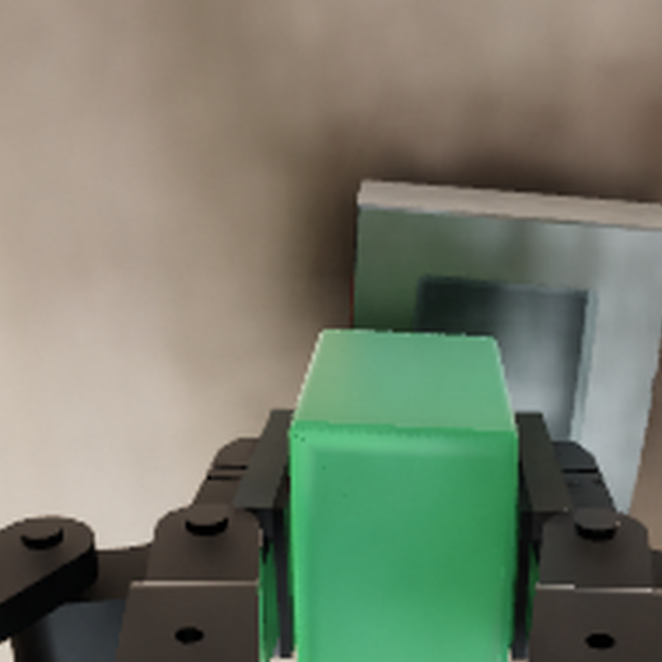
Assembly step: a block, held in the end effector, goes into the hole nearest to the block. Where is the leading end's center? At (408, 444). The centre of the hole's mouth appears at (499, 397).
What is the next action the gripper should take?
Swing the block's tail end 5° away from the viewer, pivoting on its leading end. Turn it 3° clockwise, as seen from its tail end. Move the block 15 mm to the right and 6 mm toward the viewer. Then guide it straight in.
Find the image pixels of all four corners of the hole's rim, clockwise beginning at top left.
(418, 274), (605, 288), (571, 506), (400, 496)
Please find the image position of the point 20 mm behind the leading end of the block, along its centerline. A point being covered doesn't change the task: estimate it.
(406, 500)
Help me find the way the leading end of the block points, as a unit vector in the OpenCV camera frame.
[-0.02, -0.21, 0.98]
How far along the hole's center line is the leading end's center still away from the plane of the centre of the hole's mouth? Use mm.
5 mm
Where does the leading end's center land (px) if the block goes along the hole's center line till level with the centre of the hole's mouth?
(408, 431)
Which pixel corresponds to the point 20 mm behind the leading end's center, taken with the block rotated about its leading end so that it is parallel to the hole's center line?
(405, 512)
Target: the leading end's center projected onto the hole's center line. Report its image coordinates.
(501, 410)
